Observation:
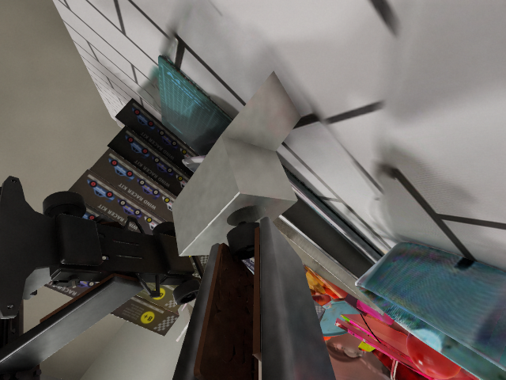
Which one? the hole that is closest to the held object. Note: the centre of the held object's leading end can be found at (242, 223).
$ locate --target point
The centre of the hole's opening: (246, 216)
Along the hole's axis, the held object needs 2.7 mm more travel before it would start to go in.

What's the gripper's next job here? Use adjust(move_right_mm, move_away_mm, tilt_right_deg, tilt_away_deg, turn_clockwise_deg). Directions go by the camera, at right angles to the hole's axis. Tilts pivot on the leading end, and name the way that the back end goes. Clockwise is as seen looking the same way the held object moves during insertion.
adjust(2.7, -0.1, 0, 1, 0)

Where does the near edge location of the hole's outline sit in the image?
(243, 207)

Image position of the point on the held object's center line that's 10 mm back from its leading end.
(249, 244)

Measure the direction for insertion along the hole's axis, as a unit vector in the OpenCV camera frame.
[-0.29, -0.81, 0.51]

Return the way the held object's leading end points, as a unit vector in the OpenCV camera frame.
[-0.29, -0.80, 0.53]

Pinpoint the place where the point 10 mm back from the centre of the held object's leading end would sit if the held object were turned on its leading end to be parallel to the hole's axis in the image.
(248, 245)
